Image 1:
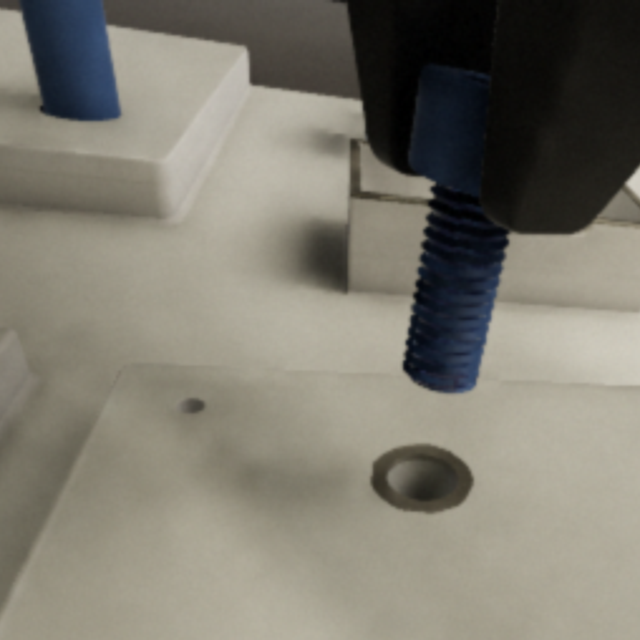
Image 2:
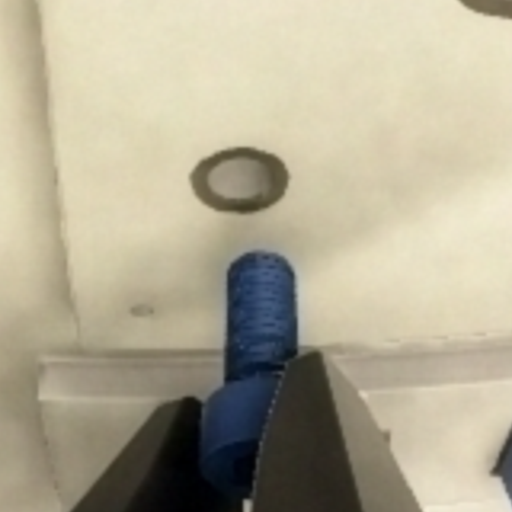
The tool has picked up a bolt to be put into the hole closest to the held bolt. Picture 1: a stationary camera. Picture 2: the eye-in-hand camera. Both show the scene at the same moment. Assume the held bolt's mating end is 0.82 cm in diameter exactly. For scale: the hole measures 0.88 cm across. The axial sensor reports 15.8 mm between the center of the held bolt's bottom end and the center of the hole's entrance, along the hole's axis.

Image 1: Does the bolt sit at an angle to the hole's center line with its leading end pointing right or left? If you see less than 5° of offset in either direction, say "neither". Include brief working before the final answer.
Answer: Leading end at [439, 375]
20 mm back along its center line: [476, 183]
If it were straight, that would be at [463, 185]
The difference has a component of 13.7 px right
At about 11.1 px/mm, that's 13.7 / 11.1 = 1.2 mm
Its rear end leans asin(1.2 / 20) = 3° that way, so its leading end points left
Answer: neither
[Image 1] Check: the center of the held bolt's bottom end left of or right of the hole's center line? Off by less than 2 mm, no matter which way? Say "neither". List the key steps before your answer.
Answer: Leading end at [439, 375], hole at [422, 476]
Gap along the axis ≈ 15.8 mm
Pushed straight in, it lands at [425, 485]
Its miss has a component of 4.1 px right
Scale that way ≈ 8.18 px/mm
Offset = 4.1 / 8.18 = 0.5 mm
Answer: neither
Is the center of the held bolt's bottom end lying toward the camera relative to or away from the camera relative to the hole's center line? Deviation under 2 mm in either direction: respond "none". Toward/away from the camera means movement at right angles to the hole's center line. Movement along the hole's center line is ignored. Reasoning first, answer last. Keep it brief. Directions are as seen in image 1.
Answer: Image 1: leading end at [439, 375], hole at [422, 476]
Image 2: leading end at [261, 274], hole at [240, 181]
Let g be the gap along the axis, d the offset away from image 1's camera, and s the offset to the right in image 1
s ≈ 0.5 mm
In image 1 it looks 11.0 mm out along the axis: 0.76 g + 0.65 d = 11.0
In image 2 it looks 1.6 mm across the axis (right is positive): -0.97 d + 0.25 s = 1.6
Solving: g = 15.8 mm, d = -1.5 mm
Answer: none
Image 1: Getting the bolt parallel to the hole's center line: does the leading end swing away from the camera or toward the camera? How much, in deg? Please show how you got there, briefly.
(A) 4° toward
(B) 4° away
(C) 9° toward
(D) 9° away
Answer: Leading end at [439, 375]
20 mm back along its center line: [476, 183]
If it were straight, that would be at [463, 185]
The difference has a component of 5.1 px away from the camera
At about 3.3 px/mm, that's 5.1 / 3.3 = 1.5 mm
Its rear end leans asin(1.5 / 20) = 4° that way, so its leading end points toward the camera
Answer: B
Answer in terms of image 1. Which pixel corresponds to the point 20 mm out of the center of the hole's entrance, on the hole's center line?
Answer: [439, 333]
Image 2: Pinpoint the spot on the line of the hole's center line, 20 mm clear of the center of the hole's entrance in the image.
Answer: [249, 303]
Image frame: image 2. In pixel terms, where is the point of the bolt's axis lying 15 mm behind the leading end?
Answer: [261, 372]
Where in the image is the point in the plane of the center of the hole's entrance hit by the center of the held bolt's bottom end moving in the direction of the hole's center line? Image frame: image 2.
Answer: [252, 180]
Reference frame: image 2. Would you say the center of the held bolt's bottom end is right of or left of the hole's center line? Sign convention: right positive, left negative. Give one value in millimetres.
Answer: +1.6
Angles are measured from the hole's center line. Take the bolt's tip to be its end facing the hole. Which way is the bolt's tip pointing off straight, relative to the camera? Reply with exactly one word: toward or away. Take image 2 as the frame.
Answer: away
